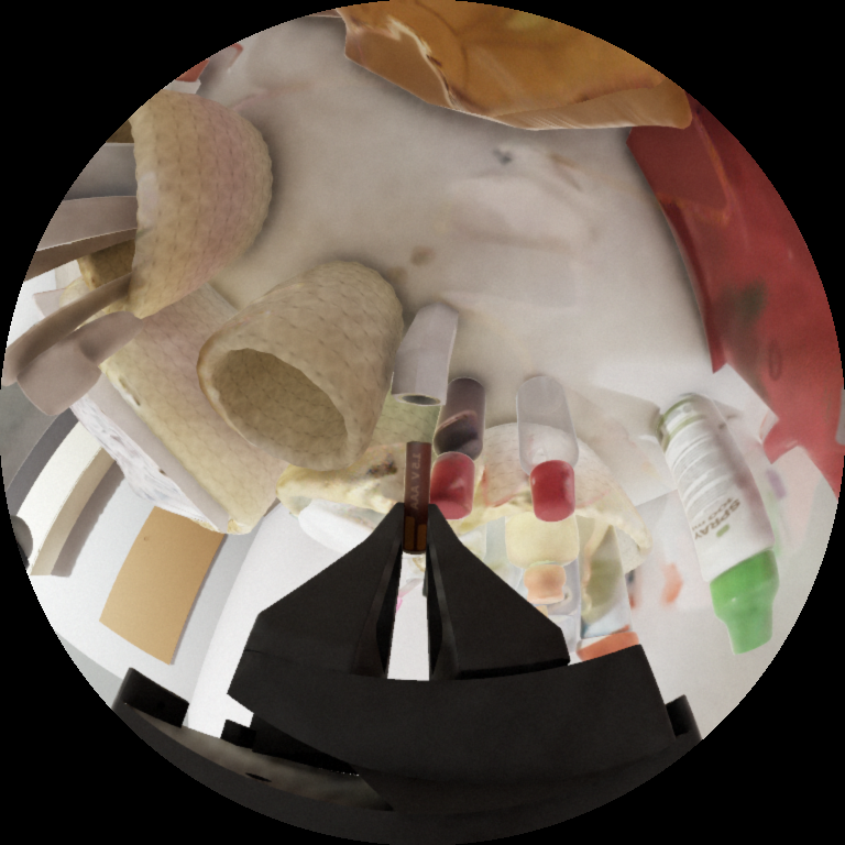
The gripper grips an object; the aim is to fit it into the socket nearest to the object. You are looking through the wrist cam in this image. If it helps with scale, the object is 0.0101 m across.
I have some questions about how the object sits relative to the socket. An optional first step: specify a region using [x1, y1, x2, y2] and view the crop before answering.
[360, 380, 570, 590]
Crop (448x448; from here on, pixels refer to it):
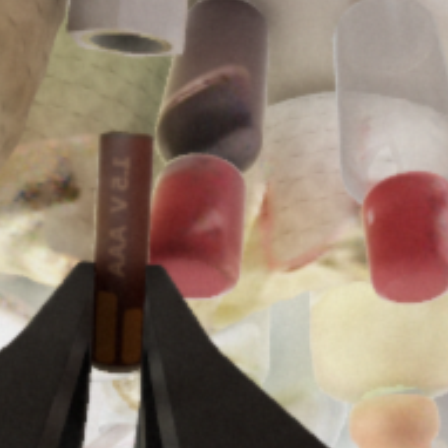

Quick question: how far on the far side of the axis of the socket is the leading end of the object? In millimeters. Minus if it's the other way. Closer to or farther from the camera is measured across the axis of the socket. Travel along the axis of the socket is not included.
-7

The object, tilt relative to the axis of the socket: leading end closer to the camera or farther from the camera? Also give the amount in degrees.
closer, 1°

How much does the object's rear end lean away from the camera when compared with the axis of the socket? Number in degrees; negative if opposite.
1

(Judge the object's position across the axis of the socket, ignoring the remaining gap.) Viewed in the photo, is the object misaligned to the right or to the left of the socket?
Right
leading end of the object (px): [126, 134]
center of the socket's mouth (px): [126, 43]
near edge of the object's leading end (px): [126, 132]
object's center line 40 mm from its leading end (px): [117, 348]
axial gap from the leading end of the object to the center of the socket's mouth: 18 mm
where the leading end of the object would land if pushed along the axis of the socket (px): [136, 36]
